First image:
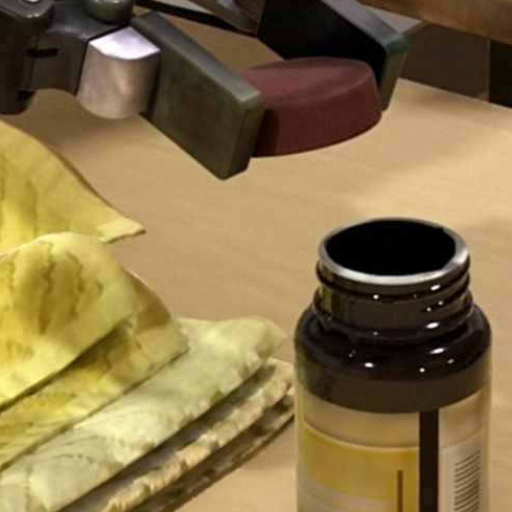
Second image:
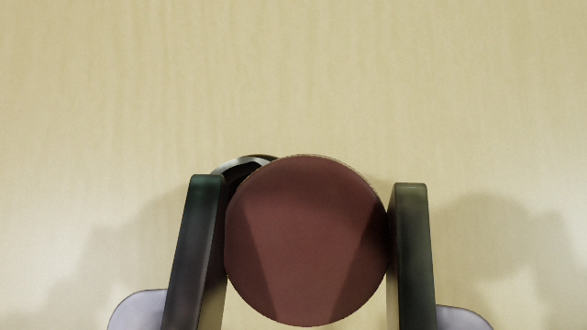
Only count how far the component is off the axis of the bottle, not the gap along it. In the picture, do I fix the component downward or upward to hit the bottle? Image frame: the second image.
Fix it upward in the picture.

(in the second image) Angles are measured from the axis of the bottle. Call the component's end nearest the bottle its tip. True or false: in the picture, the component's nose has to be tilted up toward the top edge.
False

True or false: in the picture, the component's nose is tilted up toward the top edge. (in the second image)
True

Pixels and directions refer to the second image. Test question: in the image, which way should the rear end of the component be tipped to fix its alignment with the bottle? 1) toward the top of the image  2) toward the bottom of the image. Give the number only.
1

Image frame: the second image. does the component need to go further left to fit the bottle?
yes

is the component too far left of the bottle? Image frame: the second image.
no
